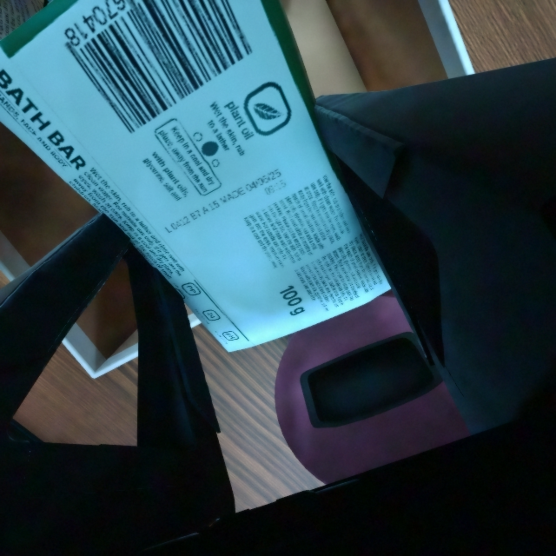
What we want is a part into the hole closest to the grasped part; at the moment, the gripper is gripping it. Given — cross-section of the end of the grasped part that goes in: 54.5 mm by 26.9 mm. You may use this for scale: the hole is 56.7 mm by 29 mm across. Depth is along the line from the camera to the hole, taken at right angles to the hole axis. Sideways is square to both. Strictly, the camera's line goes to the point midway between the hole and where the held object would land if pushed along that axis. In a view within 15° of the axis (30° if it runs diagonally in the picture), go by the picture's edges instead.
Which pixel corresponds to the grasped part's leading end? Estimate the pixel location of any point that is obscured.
[302, 303]
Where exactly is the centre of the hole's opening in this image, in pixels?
[366, 379]
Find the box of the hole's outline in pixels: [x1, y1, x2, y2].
[307, 338, 433, 421]
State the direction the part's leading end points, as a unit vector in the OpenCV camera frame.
[0.45, 0.70, 0.56]
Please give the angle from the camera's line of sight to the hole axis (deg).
22
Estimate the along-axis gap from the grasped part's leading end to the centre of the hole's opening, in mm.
73.7
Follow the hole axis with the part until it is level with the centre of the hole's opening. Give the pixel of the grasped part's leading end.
[353, 381]
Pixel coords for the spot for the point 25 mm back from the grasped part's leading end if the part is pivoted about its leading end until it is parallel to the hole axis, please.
[271, 255]
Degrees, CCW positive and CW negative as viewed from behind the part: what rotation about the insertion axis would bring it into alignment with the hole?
4°
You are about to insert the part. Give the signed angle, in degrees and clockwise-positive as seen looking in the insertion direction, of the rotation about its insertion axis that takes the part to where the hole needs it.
-4°
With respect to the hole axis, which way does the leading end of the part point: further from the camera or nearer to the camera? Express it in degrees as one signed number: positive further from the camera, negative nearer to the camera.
-12
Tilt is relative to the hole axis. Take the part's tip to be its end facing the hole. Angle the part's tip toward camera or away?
away
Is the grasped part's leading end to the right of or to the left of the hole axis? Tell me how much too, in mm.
5.9 mm left
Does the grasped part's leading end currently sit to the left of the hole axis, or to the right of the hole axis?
left
